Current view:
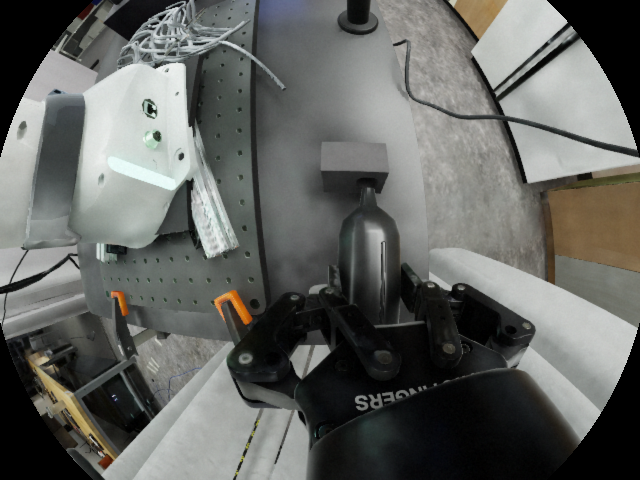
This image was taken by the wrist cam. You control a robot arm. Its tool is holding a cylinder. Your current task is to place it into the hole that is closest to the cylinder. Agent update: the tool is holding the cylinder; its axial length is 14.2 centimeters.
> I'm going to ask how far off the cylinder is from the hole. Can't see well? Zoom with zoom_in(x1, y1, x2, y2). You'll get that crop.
zoom_in(300, 150, 410, 260)
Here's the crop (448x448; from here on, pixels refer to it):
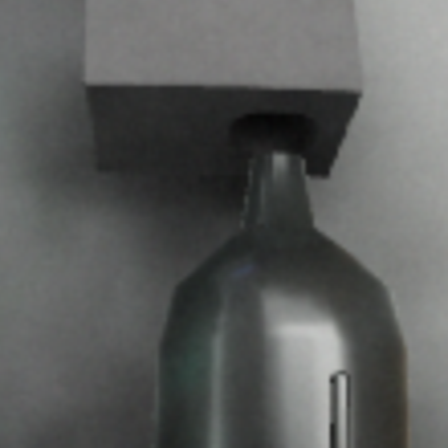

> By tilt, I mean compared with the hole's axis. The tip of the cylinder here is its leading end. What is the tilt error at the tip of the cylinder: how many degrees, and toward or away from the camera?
8.5° toward the camera

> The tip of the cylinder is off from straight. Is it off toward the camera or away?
toward

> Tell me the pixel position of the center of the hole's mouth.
(273, 133)

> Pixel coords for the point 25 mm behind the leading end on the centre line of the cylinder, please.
(279, 290)

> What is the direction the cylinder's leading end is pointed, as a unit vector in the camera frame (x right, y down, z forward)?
[0.02, -1.00, 0.09]

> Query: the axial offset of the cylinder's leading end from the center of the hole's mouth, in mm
5.8

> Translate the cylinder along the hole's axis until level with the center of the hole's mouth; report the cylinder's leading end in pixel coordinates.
(275, 134)

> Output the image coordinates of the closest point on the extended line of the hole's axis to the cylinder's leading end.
(275, 160)
